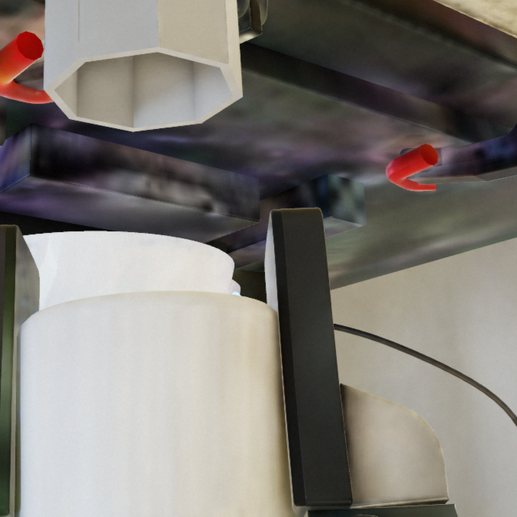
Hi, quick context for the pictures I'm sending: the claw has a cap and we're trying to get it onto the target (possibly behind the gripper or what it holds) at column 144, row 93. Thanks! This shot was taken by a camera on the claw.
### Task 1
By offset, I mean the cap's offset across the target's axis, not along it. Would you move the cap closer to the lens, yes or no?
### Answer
No
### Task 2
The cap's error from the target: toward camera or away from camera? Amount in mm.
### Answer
Toward camera, 4 mm.
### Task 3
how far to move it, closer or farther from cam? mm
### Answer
farther, 4 mm
